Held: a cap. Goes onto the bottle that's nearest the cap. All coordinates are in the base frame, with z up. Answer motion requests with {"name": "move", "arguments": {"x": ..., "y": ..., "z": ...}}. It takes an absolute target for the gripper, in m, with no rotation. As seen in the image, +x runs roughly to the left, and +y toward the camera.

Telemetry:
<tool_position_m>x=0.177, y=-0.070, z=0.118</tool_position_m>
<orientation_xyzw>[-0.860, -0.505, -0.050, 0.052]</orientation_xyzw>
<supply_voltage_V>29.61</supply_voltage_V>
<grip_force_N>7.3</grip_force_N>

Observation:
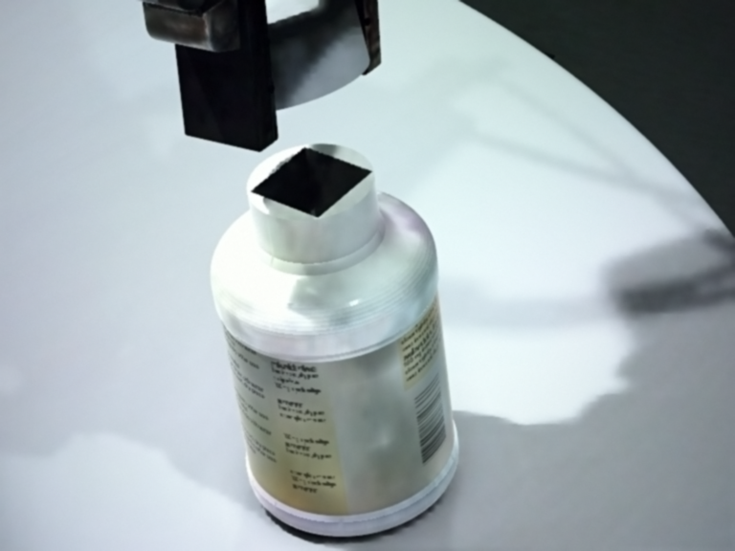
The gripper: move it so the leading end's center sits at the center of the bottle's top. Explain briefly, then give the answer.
Now at x=0.177, y=-0.070, z=0.118
Move by x=-0.002, y=0.000, z=-0.029
x: 0.177 - 0.002 = 0.175
y: -0.070 + 0.000 = -0.070
z: 0.118 - 0.029 = 0.089
Answer: {"name": "move", "arguments": {"x": 0.175, "y": -0.070, "z": 0.089}}
